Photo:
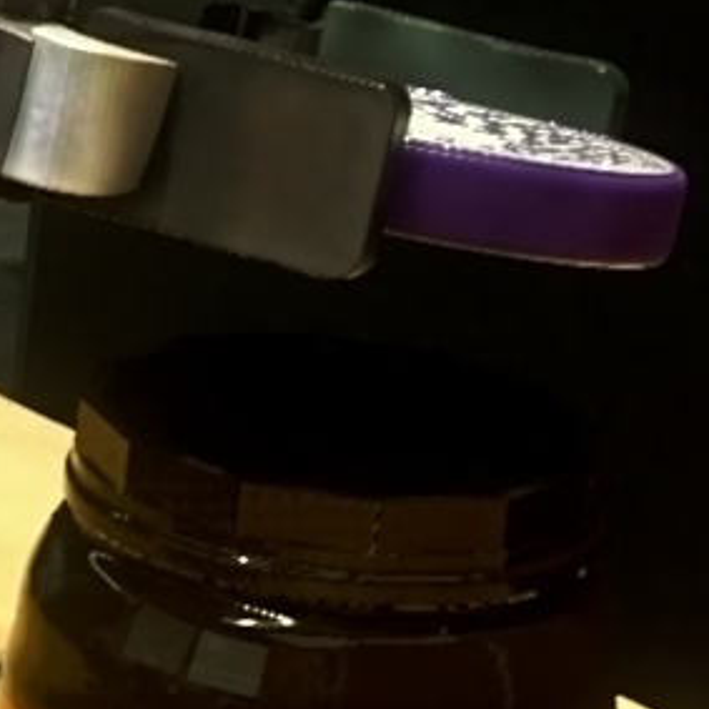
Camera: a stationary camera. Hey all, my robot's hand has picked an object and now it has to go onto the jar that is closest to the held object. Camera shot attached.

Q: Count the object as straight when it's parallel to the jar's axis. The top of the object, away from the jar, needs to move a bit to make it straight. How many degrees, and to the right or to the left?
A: 5° to the left
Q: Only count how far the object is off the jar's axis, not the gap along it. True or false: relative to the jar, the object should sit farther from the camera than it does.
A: False
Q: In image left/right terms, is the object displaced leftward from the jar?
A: No
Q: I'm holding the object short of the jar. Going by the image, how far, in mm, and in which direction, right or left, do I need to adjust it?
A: 1.5 mm, left
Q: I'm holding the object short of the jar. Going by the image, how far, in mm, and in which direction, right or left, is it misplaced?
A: 1.5 mm, right
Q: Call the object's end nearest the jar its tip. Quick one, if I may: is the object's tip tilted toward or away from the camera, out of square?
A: Toward
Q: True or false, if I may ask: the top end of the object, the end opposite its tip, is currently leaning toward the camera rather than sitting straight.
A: False
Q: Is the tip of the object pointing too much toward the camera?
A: Yes
